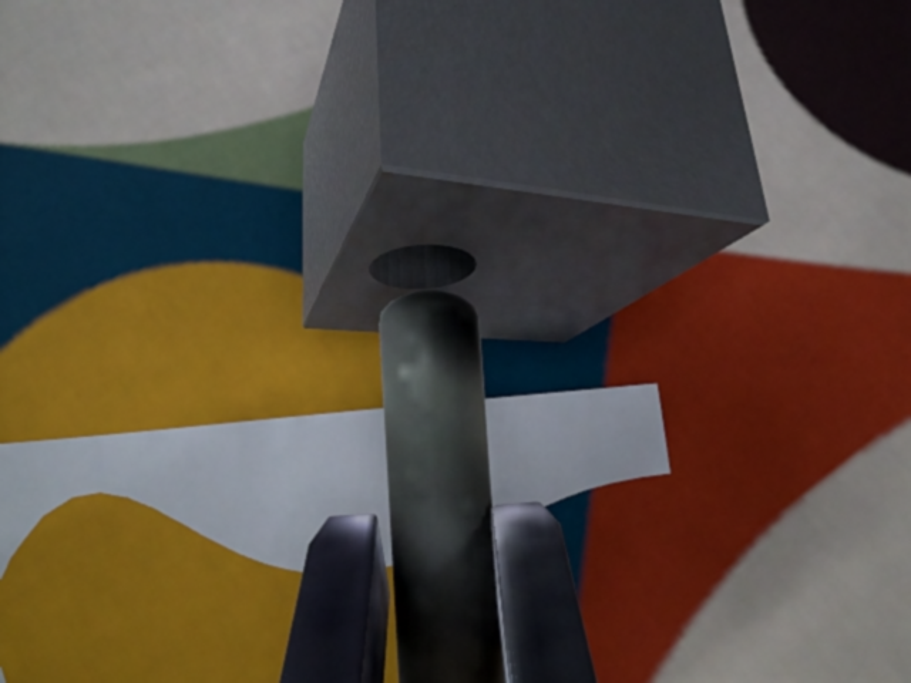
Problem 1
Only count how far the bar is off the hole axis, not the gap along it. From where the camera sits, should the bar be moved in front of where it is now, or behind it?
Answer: in front
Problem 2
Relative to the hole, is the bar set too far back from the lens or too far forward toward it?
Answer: Too far back from the lens, 2 mm.
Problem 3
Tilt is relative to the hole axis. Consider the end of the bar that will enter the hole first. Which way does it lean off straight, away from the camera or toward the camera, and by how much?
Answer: Toward the camera, 11°
